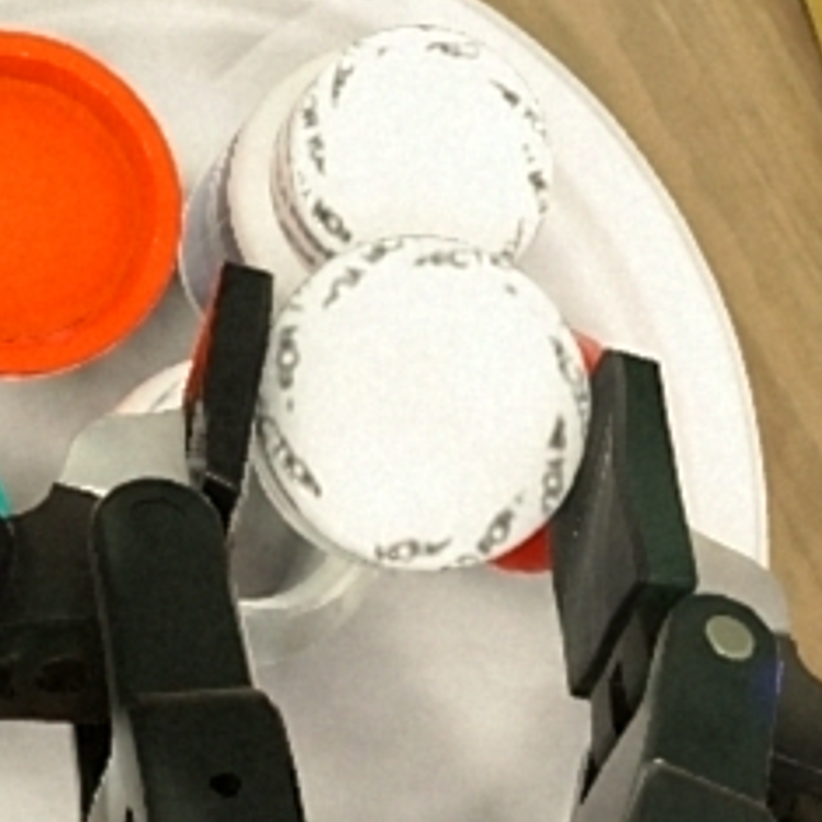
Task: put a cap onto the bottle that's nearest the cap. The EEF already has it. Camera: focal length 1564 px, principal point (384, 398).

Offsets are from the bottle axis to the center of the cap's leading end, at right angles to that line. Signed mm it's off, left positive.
-11.4 mm
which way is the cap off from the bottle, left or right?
right
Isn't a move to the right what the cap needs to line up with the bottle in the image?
No
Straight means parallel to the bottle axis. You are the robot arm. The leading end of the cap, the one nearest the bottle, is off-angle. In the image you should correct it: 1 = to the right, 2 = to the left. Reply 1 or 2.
2
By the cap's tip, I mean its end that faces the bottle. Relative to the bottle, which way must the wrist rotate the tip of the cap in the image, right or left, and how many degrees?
Left, 6 degrees
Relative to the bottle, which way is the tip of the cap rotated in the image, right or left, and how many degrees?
Right, 6 degrees
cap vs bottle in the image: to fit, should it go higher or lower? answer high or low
low
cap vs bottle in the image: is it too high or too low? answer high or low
high
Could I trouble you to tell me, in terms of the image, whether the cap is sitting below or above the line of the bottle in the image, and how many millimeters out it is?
Above, 9.9 mm
